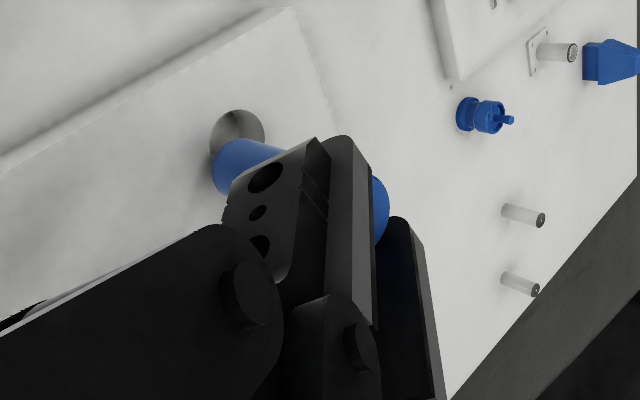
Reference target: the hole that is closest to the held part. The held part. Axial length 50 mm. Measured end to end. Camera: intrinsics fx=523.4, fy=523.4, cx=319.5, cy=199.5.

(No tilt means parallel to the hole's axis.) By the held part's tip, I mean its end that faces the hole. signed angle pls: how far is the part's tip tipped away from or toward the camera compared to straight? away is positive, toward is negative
+6°
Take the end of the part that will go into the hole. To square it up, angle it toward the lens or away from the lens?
Toward the lens
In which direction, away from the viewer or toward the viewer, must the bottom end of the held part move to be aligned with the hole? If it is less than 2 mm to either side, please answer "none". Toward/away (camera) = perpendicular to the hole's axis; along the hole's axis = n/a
none
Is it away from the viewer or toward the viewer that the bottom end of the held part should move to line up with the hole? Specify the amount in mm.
0.9 mm away
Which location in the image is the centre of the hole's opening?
(238, 141)
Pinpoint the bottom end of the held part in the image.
(240, 168)
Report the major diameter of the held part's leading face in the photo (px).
62
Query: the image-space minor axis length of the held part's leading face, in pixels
56
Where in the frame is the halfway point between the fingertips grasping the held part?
(337, 232)
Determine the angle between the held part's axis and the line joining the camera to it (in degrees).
27
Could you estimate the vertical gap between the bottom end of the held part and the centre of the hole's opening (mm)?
6.5
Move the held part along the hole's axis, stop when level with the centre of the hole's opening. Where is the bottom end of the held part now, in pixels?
(227, 164)
